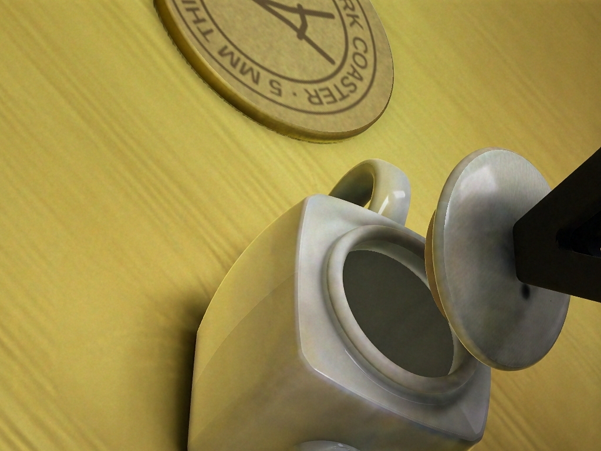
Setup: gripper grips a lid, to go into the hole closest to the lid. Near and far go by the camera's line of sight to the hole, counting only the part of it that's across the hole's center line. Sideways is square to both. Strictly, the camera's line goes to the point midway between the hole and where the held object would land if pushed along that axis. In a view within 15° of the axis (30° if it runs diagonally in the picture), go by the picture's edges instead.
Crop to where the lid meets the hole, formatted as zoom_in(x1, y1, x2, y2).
zoom_in(251, 90, 601, 440)
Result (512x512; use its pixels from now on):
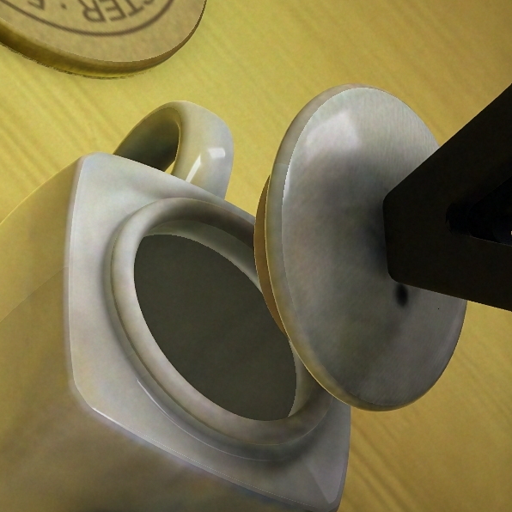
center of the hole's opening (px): (231, 313)
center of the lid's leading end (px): (318, 253)
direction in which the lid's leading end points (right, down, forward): [-0.74, 0.11, 0.66]
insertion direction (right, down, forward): [-0.59, 0.51, 0.63]
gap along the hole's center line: 15 mm
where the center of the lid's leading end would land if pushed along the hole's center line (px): (263, 295)
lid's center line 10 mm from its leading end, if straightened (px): (356, 223)
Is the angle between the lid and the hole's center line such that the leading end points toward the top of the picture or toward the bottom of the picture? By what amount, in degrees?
up, 25°
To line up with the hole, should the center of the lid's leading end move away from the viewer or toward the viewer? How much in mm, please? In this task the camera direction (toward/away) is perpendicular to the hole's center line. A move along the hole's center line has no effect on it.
toward, 10 mm
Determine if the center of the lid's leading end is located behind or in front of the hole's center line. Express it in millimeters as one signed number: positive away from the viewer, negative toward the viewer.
10
